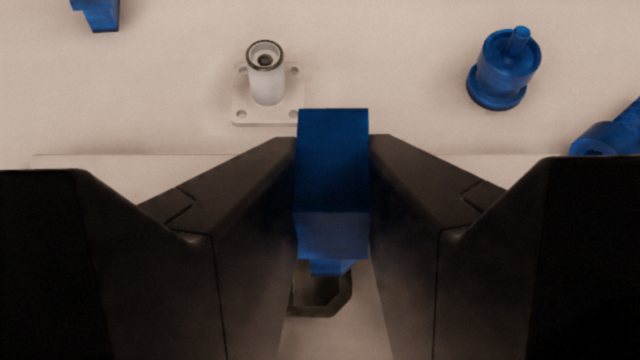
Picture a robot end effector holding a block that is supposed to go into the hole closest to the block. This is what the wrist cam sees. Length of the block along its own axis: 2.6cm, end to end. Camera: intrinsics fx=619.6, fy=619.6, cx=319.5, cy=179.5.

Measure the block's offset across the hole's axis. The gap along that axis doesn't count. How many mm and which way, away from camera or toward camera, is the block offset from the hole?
3.3 mm away from the camera.
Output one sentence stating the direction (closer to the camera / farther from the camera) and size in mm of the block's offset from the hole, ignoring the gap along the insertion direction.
The block is 3.3 mm farther from the camera.
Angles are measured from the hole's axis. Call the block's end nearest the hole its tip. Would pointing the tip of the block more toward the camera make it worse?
Yes
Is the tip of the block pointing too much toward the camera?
Yes
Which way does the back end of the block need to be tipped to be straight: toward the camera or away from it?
The back end needs to be tipped toward the camera.
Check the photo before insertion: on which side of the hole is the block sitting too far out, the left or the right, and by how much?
The right, 3.2 mm
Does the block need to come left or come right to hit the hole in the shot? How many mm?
Left, 3.2 mm
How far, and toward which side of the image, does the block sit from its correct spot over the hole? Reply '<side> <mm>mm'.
right 3.2mm
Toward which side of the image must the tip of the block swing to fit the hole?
Left
